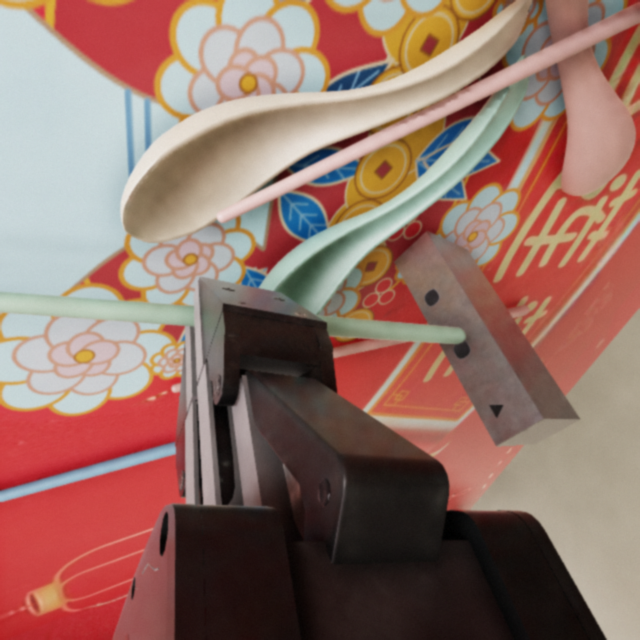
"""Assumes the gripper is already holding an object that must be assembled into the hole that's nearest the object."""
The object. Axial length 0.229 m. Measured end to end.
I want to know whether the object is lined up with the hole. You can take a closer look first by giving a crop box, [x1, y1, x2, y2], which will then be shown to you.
[390, 290, 490, 390]
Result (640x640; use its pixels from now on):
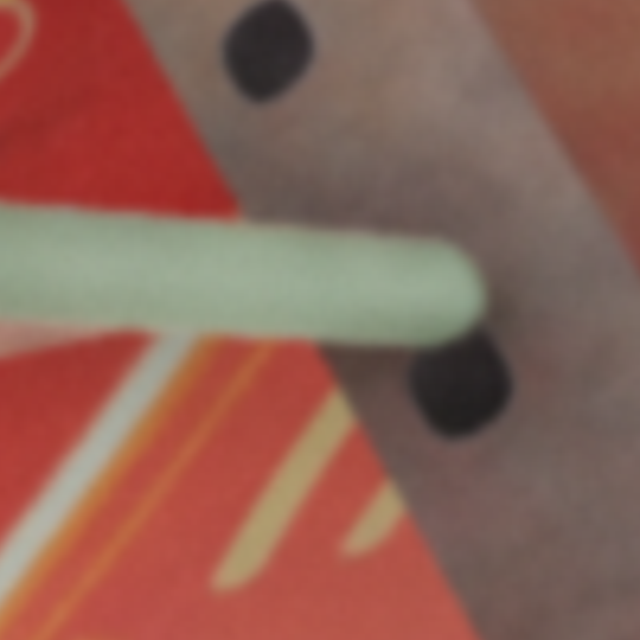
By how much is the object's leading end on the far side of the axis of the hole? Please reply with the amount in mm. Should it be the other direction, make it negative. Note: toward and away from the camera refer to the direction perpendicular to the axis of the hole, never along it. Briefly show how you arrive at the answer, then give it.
Leading end at [463, 295], hole at [460, 382]
Gap along the axis ≈ 2.6 mm
Pushed straight in, it lands at [484, 300]
Its miss has a component of 6.2 px nearer to the camera
Scale that way ≈ 14.22 px/mm
Offset = 6.2 / 14.22 = 0.4 mm
Answer: -0.4
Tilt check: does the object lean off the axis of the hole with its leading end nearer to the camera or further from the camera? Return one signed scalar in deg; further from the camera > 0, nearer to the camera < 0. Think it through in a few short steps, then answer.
If it were straight, the object would be seen about 31° from end-on
It's seen about 44° from end-on
Its back end leans 44 - 31 = 13° further from the camera, so its leading end points nearer to the camera
Answer: -13
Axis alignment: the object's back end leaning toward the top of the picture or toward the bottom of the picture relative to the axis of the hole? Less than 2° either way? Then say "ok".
Down
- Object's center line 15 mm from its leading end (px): [283, 282]
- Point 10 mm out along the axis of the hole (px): [375, 366]
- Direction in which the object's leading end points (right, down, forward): [0.86, 0.07, 0.50]
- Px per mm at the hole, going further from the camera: 14.2
